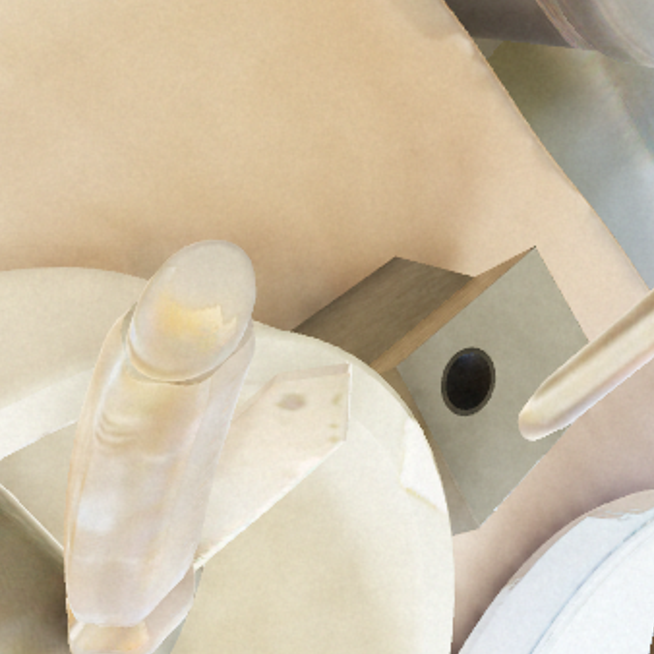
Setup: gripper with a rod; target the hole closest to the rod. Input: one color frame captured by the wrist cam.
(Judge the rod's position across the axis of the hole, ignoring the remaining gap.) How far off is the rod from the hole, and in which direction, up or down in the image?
9 mm down

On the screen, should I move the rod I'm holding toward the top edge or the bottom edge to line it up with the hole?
top

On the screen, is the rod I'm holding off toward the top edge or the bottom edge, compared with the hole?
bottom

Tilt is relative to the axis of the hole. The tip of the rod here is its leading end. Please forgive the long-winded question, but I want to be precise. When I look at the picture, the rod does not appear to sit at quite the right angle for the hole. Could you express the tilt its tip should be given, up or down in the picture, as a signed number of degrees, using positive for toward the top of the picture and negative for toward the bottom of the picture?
+11°

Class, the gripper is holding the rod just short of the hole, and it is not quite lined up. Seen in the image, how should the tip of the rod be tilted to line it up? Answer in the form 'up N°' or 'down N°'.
up 11°

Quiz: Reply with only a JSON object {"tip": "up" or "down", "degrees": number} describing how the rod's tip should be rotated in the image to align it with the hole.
{"tip": "up", "degrees": 11}

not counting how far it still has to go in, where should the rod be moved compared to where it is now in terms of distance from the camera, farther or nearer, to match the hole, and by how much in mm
farther, 8 mm

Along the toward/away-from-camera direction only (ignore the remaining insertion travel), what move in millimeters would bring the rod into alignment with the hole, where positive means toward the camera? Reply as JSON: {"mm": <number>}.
{"mm": -8}

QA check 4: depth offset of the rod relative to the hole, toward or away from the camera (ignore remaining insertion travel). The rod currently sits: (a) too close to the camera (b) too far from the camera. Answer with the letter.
a
